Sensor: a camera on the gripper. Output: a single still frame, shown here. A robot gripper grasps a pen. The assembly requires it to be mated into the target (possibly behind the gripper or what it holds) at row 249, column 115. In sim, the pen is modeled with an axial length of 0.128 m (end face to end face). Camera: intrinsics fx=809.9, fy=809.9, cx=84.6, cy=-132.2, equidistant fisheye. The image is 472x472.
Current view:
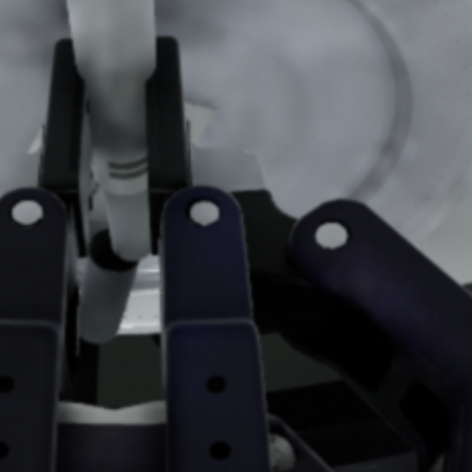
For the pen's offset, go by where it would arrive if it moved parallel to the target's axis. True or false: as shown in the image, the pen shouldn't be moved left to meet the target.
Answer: False
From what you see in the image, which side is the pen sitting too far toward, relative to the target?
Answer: The right
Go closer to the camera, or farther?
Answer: Farther.
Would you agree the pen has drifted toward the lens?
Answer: Yes
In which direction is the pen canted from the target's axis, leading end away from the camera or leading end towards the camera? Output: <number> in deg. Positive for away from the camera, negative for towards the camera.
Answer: 8
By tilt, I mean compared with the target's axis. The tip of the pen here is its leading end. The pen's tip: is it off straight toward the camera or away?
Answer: Away, by 8°.
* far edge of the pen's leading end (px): (137, 223)
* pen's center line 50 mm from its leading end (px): (123, 130)
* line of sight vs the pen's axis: 27 degrees
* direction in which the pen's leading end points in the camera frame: [0.09, 0.80, 0.59]
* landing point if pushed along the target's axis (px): (126, 269)
